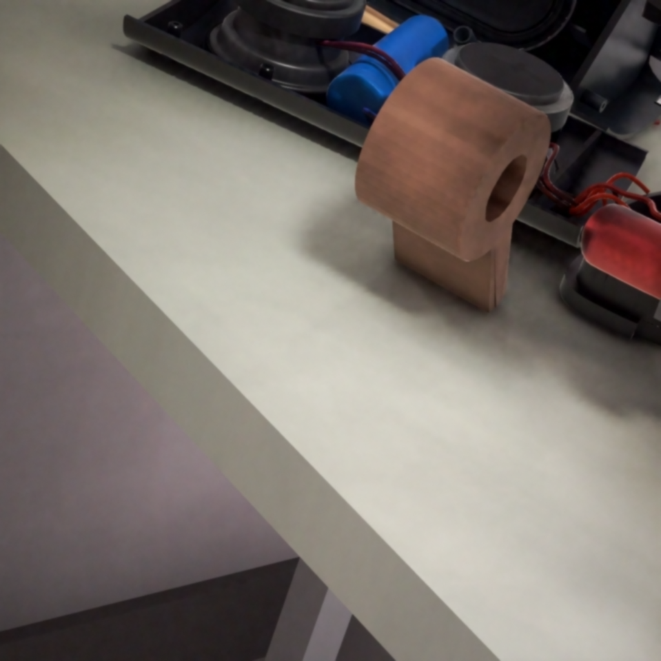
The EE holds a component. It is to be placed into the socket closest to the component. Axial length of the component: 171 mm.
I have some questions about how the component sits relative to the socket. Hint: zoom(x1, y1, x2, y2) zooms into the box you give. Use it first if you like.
zoom(410, 70, 660, 320)
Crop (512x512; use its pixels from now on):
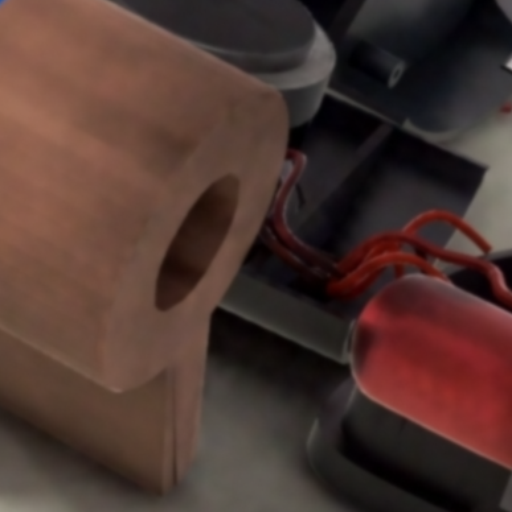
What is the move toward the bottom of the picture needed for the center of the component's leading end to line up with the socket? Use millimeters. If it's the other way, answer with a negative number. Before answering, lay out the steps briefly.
Leading end at (363, 316), socket at (197, 242)
Gap along the axis ≈ 25.3 mm
Pushed straight in, it lands at (201, 228)
Its miss has a component of 14.2 px toward the top of the picture
Scale that way ≈ 7.58 px/mm
Offset = 14.2 / 7.58 = 1.9 mm
=> +1.9
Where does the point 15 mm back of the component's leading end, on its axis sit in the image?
(463, 369)
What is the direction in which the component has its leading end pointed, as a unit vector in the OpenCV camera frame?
[-0.81, -0.47, 0.34]
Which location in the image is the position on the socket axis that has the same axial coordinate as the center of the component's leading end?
(359, 330)
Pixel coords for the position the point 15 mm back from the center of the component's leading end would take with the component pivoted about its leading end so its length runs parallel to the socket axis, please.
(462, 370)
